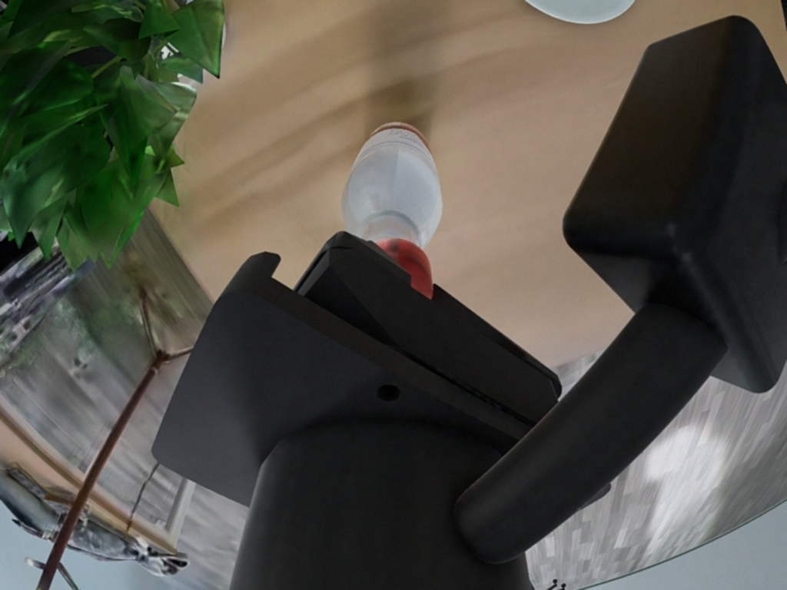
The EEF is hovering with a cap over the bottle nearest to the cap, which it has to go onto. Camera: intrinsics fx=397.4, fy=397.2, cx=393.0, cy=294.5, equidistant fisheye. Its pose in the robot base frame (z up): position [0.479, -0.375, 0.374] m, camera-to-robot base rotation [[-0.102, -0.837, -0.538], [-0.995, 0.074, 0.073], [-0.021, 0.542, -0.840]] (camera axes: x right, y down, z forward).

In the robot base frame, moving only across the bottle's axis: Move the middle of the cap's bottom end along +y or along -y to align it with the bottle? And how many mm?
+y, 3.1 mm

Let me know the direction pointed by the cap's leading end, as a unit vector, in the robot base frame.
[-0.01, 0.00, -1.00]

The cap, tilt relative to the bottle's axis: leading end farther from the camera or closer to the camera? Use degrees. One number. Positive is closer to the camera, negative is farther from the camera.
0

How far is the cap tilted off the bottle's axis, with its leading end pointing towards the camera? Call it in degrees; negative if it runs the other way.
0

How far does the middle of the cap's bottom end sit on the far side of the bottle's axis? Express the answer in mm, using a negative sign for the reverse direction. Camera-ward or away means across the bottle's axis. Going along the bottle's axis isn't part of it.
3.5

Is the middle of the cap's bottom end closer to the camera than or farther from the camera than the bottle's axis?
Farther

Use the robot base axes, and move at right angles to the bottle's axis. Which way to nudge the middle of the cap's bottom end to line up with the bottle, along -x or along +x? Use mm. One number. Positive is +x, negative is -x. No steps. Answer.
4.1

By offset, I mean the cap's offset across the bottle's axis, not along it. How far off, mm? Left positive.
-3.7 mm

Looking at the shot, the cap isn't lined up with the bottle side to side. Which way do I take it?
Left
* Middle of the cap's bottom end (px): (394, 272)
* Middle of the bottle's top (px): (386, 255)
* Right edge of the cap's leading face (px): (431, 274)
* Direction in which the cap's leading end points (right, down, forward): [0.02, -0.54, 0.84]
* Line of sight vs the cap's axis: 29 degrees
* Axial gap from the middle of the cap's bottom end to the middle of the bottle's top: 8.8 mm
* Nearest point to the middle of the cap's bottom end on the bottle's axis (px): (386, 265)
